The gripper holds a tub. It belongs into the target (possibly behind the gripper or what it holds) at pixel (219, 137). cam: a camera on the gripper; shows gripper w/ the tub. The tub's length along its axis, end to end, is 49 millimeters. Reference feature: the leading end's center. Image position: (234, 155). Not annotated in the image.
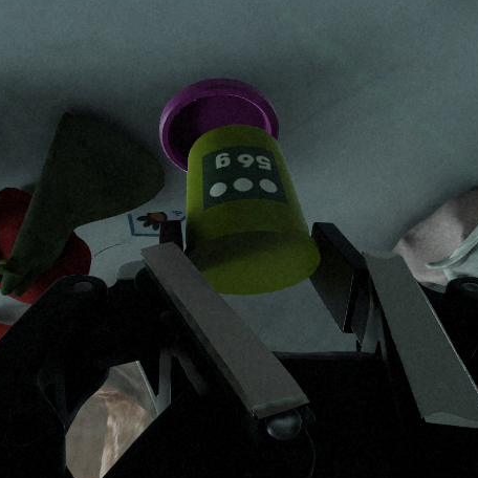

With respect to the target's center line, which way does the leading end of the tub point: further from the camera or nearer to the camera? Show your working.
If it were straight, the tub would be seen about 42° from end-on
It's seen about 50° from end-on
Its back end leans 50 - 42 = 8° further from the camera, so its leading end points nearer to the camera
Answer: nearer
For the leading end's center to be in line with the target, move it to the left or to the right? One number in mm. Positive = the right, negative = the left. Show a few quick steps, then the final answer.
Leading end at (234, 155), target at (219, 137)
Gap along the axis ≈ 12.3 mm
Pushed straight in, it lands at (232, 135)
Its miss has a component of 12.8 px to the right
Scale that way ≈ 2.4 px/mm
Offset = 12.8 / 2.4 = 5.3 mm
Answer: -5.3
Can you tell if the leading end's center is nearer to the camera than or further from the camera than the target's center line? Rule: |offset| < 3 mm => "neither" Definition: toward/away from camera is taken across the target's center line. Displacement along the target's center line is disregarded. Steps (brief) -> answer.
Leading end at (234, 155), target at (219, 137)
Gap along the axis ≈ 12.3 mm
Pushed straight in, it lands at (232, 135)
Its miss has a component of 0.3 px nearer to the camera
Scale that way ≈ 1.84 px/mm
Offset = 0.3 / 1.84 = 0.2 mm
Answer: neither
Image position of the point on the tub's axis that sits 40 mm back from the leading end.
(242, 242)
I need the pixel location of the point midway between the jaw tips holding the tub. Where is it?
(244, 242)
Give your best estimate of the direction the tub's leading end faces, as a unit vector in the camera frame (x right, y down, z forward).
[-0.02, -0.81, 0.59]
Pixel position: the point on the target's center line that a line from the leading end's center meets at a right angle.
(220, 157)
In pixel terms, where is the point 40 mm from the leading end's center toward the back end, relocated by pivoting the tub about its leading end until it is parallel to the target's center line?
(242, 234)
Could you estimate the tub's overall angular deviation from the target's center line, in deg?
8°
